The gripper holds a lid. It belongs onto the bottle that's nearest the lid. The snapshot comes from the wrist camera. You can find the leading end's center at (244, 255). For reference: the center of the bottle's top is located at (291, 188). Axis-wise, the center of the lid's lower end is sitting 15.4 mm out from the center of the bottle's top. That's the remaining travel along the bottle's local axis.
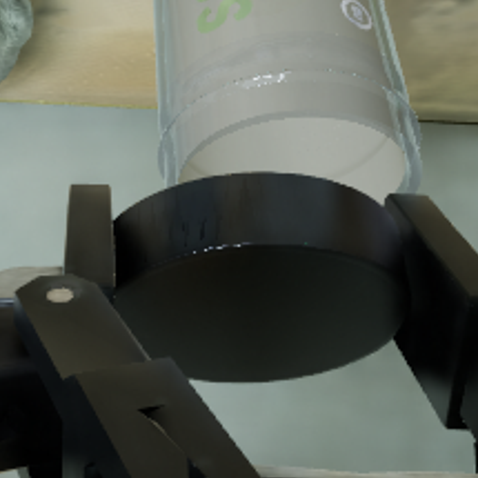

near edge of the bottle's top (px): (284, 110)
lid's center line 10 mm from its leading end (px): (250, 308)
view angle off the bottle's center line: 56 degrees
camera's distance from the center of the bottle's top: 18.0 cm
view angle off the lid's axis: 61 degrees
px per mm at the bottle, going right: 5.6
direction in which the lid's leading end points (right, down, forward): [0.03, -0.78, 0.63]
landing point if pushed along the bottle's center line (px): (236, 181)
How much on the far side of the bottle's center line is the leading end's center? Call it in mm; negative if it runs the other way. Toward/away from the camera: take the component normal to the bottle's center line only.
-4.2
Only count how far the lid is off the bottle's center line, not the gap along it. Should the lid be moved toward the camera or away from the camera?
away from the camera
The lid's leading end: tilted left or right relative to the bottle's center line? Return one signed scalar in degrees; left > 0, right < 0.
0
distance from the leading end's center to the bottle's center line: 10.4 mm
